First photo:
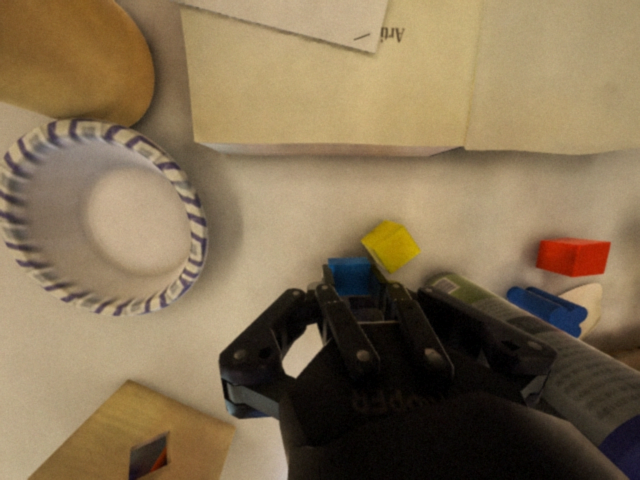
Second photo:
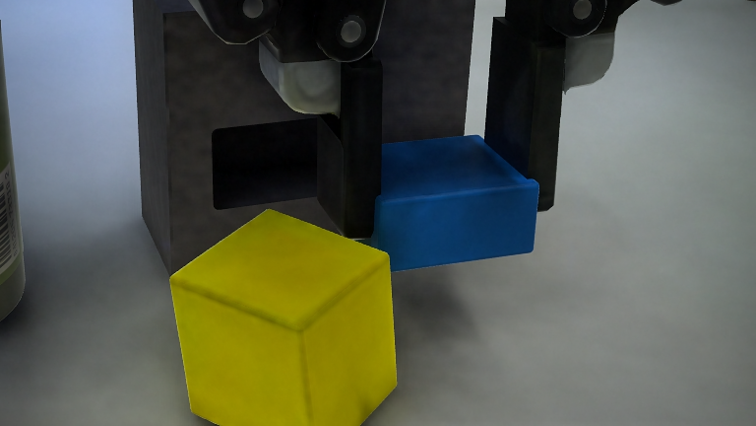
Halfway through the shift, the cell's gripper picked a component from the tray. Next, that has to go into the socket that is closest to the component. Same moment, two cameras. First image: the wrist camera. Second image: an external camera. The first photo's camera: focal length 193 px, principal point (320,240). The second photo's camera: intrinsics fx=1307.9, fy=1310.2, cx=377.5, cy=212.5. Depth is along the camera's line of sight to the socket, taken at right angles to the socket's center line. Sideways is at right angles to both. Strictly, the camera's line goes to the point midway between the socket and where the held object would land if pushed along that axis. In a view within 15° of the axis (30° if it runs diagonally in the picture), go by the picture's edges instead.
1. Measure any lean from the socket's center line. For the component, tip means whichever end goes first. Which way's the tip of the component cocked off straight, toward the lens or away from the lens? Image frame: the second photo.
Away
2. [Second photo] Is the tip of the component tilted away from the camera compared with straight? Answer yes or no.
yes
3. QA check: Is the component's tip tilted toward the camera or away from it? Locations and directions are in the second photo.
The tip is tilted 3° away from the camera.
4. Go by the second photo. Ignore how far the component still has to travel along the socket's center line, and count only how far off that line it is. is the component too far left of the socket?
no
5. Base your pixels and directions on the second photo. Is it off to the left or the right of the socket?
right
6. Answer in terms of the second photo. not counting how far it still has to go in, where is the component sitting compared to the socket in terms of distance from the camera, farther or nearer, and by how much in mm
farther, 12.9 mm
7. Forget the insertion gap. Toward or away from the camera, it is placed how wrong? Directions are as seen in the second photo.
Too far away from the camera
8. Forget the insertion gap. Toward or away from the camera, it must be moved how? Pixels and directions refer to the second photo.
Toward the camera
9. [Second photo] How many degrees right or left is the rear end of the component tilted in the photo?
2° right.
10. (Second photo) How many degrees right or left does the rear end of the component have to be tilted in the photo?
2° left.
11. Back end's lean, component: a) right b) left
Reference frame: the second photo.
a
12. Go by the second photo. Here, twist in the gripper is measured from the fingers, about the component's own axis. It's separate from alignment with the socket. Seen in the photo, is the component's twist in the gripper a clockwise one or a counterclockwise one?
It's a clockwise twist.
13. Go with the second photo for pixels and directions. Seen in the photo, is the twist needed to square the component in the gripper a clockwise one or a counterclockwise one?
It's a counterclockwise twist.
